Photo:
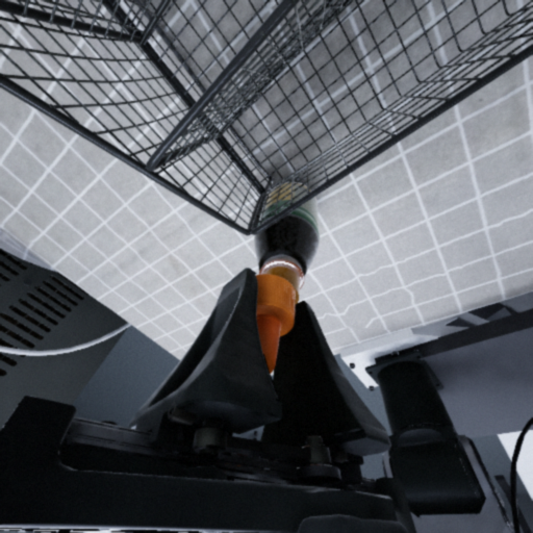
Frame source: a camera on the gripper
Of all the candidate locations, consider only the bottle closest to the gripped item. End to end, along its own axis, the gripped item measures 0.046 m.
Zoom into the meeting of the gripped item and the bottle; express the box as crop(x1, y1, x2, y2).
crop(190, 160, 380, 350)
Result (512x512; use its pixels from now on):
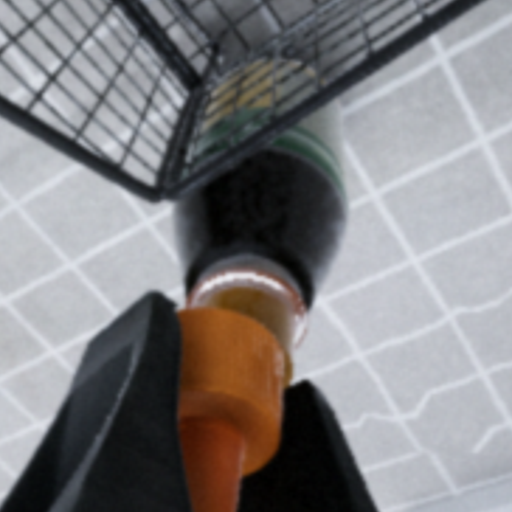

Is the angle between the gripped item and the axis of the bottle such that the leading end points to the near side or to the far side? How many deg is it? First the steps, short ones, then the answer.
If it were straight, the gripped item would be seen about 42° from end-on
It's seen about 48° from end-on
Its rear end leans 48 - 42 = 6° to the far side, so its leading end points to the near side
So: 6° to the near side

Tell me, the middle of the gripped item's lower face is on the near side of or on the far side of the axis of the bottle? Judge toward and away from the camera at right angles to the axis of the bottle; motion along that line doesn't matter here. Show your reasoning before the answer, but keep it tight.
Leading end at (207, 360), bottle at (239, 369)
Gap along the axis ≈ 12.5 mm
Pushed straight on, it lands at (214, 323)
Its miss has a component of 41.4 px to the near side
Scale that way ≈ 3.31 px/mm
Offset = 41.4 / 3.31 = 12.5 mm
So: near side

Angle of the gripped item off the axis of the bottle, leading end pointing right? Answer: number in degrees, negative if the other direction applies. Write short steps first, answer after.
Leading end at (207, 360)
30 mm back along its center line: (197, 487)
If it were straight, that would be at (185, 476)
The difference has a component of 12.7 px right
At about 5.71 px/mm, that's 12.7 / 5.71 = 2.2 mm
Its rear end leans asin(2.2 / 30) = 4° that way, so its leading end points left
So: -4

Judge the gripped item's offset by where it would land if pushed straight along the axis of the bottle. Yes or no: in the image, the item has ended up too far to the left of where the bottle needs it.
Yes
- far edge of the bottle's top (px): (232, 407)
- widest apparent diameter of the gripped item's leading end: 153 px
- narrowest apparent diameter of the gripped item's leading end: 102 px
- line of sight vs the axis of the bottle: 43°
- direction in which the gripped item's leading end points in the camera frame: [0.06, -0.67, 0.74]
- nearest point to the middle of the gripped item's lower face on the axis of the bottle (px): (234, 408)
